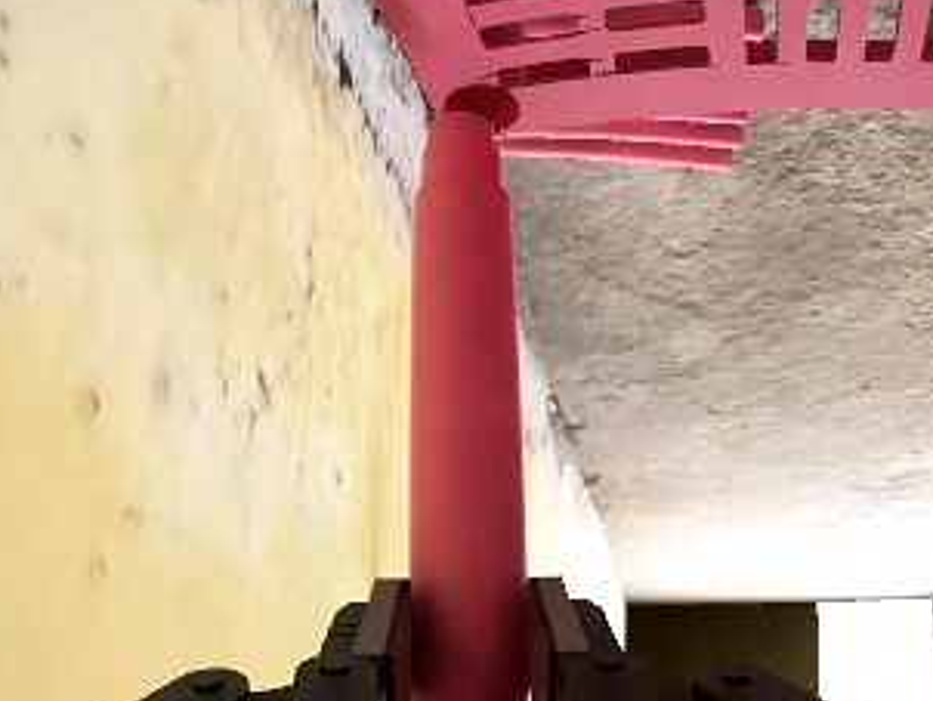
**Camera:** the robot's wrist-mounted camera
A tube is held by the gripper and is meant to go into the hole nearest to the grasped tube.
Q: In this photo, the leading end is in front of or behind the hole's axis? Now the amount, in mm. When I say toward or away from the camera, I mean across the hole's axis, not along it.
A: 1.7 mm in front
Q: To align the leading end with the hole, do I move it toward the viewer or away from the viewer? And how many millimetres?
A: 1.7 mm away
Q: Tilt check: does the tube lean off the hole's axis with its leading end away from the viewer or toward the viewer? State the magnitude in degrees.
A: 2° away
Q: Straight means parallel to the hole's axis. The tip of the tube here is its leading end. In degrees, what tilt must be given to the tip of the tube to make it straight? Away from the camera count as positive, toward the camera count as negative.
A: -2°
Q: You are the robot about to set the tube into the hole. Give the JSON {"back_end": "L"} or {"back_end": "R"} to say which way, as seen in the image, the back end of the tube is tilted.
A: {"back_end": "R"}
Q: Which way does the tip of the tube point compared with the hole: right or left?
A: Left
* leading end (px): (460, 133)
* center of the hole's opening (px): (481, 109)
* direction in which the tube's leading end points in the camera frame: [-0.01, -0.97, 0.26]
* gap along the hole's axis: 10.7 mm
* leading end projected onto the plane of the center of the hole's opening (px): (461, 104)
